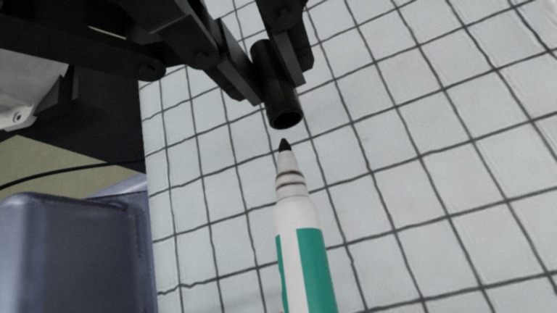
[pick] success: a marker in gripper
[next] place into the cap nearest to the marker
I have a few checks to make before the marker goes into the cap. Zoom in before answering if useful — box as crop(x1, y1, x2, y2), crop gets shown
crop(220, 80, 340, 200)
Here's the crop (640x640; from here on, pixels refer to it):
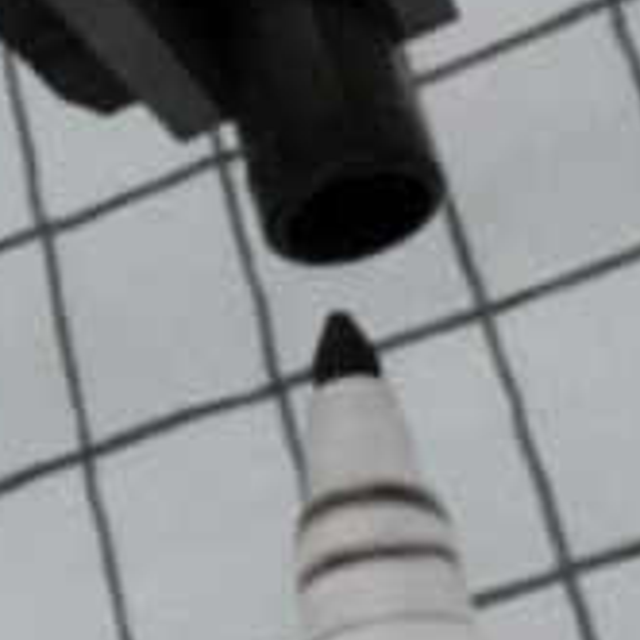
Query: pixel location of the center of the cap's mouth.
(357, 217)
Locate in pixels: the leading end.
(337, 315)
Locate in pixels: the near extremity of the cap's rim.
(346, 179)
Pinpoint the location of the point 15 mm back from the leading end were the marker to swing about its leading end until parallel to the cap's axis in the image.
(393, 486)
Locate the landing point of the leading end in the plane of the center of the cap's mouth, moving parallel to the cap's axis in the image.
(304, 211)
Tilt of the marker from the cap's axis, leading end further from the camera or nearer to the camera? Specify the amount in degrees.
10 degrees further
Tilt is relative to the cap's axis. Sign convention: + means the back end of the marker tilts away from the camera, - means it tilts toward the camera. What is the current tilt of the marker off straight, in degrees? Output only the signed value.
-10
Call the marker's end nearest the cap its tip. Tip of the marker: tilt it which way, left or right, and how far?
7° to the left
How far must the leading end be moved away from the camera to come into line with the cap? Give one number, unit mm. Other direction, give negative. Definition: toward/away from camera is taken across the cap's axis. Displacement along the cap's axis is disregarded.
+4
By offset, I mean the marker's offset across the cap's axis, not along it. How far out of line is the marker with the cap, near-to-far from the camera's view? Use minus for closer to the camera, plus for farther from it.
-4 mm
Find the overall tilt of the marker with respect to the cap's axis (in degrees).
12
